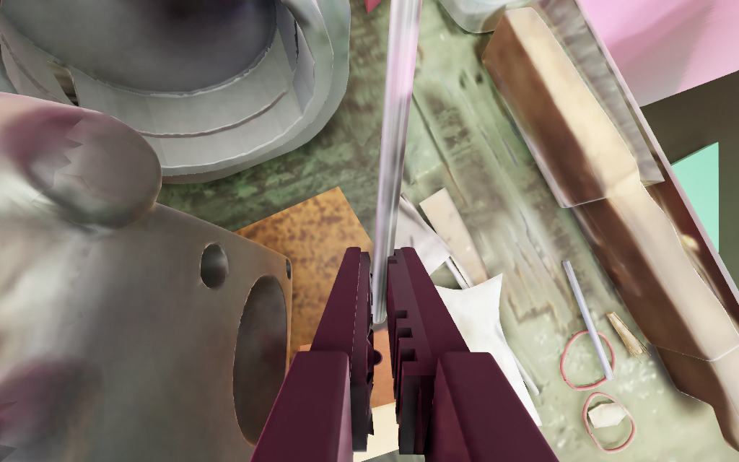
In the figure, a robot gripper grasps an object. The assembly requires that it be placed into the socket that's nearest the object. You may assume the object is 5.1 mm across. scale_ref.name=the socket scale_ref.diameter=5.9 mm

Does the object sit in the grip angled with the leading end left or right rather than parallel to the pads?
left
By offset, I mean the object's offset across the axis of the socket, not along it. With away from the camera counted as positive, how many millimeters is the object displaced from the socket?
-3.3 mm
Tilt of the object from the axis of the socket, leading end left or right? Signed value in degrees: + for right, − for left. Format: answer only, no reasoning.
0
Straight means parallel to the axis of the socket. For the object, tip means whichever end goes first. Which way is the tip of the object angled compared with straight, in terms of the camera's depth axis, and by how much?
Away from the camera, 9°
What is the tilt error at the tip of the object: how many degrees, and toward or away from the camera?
9° away from the camera
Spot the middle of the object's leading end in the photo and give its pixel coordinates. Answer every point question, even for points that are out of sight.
(377, 317)
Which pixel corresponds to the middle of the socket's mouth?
(372, 357)
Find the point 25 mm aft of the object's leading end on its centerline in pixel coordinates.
(384, 244)
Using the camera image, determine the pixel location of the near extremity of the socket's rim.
(371, 364)
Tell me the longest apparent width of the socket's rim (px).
18
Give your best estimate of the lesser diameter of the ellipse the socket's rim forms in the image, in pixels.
14
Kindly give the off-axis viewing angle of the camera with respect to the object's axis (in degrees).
43
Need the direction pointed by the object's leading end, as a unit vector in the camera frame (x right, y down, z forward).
[-0.05, 0.89, 0.46]
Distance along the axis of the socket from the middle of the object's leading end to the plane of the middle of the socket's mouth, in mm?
18.1 mm
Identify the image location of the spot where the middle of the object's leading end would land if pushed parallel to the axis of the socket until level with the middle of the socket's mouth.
(372, 365)
